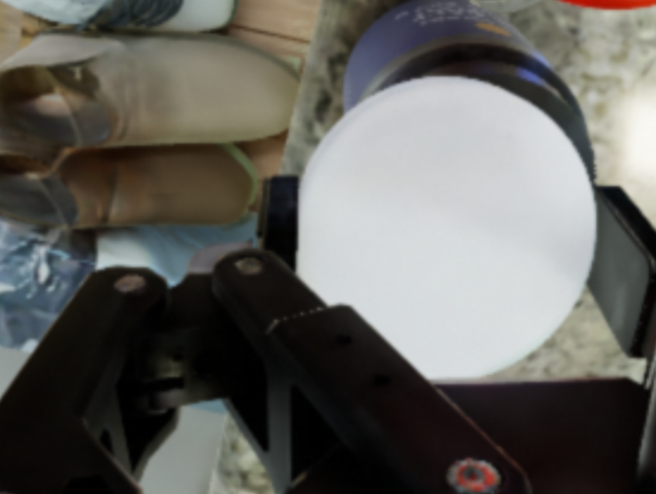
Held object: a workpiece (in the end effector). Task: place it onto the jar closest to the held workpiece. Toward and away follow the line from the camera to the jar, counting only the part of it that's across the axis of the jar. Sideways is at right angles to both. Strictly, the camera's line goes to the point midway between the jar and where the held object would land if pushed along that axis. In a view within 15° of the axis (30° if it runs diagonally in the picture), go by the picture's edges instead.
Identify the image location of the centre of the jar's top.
[482, 192]
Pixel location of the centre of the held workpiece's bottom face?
[442, 227]
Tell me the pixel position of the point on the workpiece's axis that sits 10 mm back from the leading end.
[450, 239]
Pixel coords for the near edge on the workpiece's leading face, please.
[385, 88]
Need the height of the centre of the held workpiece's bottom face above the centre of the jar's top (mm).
14 mm
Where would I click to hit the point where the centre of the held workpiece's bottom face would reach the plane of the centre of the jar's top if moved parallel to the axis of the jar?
[434, 199]
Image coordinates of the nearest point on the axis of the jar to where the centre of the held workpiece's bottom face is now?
[494, 219]
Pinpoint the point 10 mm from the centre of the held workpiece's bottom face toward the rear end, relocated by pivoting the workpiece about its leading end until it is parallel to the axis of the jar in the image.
[449, 249]
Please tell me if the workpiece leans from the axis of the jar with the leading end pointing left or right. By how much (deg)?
Left, 5.8°
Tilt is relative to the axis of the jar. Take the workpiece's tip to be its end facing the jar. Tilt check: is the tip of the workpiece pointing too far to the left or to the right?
left
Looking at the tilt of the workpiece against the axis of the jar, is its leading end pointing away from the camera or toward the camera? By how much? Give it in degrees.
Away, 11.6°
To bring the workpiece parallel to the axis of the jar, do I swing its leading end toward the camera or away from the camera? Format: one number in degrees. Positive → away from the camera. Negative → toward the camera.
-11.6
